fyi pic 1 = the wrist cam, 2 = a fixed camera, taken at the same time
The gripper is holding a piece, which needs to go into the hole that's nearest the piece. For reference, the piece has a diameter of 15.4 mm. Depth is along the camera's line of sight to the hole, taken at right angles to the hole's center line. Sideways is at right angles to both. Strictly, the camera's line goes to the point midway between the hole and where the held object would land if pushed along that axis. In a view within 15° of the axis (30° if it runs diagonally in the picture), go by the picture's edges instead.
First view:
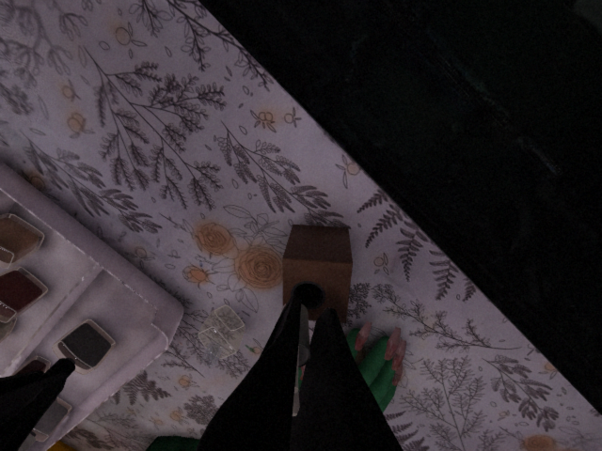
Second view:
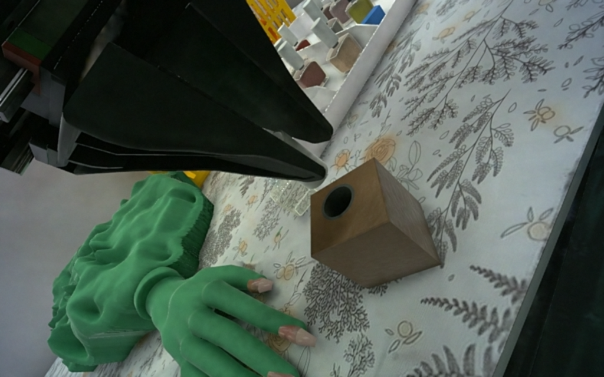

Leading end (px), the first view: [293, 312]
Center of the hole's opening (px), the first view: [308, 295]
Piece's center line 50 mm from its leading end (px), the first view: [293, 396]
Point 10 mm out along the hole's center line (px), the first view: [306, 306]
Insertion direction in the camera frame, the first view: [0.10, -0.40, 0.91]
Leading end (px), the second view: [316, 175]
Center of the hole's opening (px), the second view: [337, 201]
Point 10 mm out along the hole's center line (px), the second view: [324, 191]
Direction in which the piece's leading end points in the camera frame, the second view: [0.68, 0.42, 0.61]
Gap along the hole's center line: 15.8 mm
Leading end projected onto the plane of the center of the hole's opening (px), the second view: [336, 191]
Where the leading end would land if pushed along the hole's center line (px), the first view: [296, 294]
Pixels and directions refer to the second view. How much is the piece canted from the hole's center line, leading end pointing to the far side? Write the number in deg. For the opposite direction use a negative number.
6
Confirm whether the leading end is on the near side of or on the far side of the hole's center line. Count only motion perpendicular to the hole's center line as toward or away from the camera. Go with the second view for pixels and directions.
Far side
